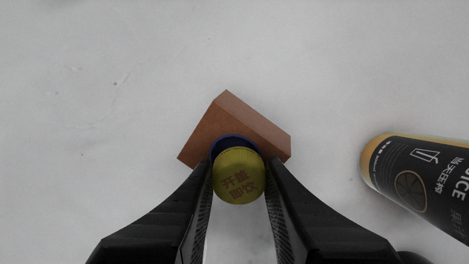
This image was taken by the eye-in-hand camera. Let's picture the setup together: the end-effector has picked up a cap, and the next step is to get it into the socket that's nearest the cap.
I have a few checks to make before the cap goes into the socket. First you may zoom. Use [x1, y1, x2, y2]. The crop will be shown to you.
[170, 100, 300, 230]
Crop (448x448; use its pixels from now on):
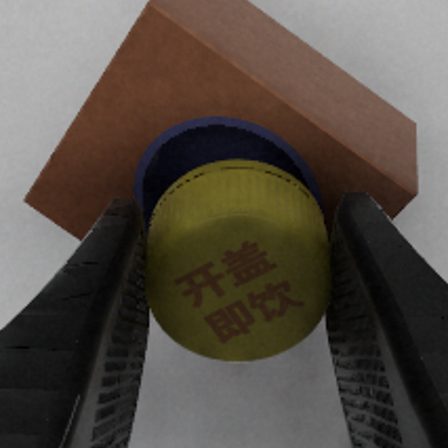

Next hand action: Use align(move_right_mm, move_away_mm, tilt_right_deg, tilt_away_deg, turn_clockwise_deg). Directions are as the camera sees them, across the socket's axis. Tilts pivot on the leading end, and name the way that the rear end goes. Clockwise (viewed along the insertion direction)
align(-4.0, -1.8, -12, 4, 0)

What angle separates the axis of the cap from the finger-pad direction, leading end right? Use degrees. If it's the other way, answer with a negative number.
0

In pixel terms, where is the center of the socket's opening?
(225, 205)

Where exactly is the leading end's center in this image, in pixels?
(237, 236)

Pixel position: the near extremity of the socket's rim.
(254, 132)

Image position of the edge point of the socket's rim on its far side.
(200, 270)

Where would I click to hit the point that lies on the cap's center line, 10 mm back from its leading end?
(238, 271)

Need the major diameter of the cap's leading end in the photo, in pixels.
176 px

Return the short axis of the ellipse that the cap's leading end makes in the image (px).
149 px

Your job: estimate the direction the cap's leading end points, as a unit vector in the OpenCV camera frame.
[0.00, -0.40, 0.92]

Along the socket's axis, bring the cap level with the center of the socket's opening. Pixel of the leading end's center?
(243, 221)

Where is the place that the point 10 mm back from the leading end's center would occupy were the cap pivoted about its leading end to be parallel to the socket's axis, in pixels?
(224, 270)
